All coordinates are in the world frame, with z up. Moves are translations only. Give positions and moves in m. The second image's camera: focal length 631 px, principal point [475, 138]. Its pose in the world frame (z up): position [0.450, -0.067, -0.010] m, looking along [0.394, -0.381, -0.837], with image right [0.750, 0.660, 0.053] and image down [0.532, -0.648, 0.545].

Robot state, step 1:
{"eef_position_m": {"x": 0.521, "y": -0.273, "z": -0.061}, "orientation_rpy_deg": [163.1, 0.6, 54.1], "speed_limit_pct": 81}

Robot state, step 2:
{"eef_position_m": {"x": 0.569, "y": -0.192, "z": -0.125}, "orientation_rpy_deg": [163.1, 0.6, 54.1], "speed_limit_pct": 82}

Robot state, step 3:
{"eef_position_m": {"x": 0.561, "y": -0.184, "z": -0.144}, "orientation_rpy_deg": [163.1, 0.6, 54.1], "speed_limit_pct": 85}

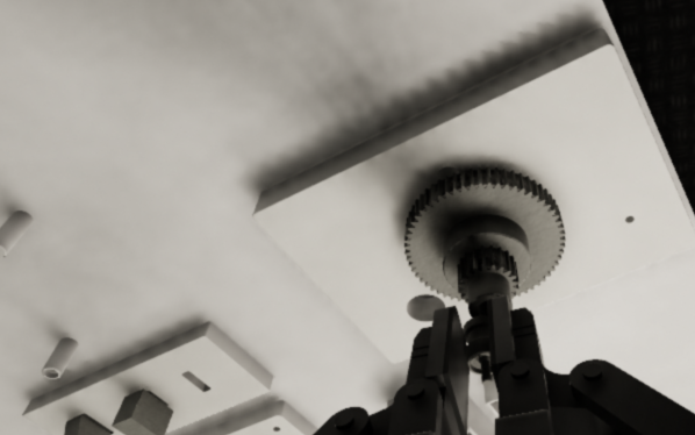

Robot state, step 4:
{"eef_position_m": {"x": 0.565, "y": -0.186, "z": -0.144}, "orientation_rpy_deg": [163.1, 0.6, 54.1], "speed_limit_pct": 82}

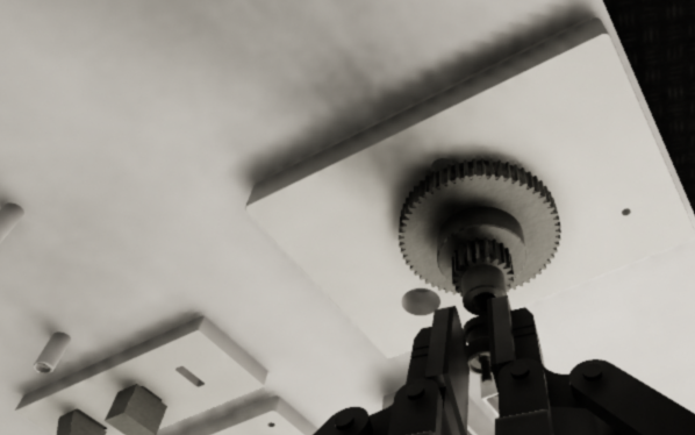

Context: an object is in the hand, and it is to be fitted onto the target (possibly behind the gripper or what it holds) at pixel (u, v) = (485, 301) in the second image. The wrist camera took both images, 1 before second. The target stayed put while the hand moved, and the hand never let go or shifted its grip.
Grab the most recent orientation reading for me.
[163.1, 0.6, 54.1]

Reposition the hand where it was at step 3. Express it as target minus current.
{"x": -0.004, "y": 0.002, "z": 0.000}

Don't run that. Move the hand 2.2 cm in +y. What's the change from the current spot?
{"x": 0.000, "y": 0.022, "z": 0.000}

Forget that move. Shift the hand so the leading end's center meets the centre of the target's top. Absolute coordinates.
{"x": 0.559, "y": -0.178, "z": -0.147}
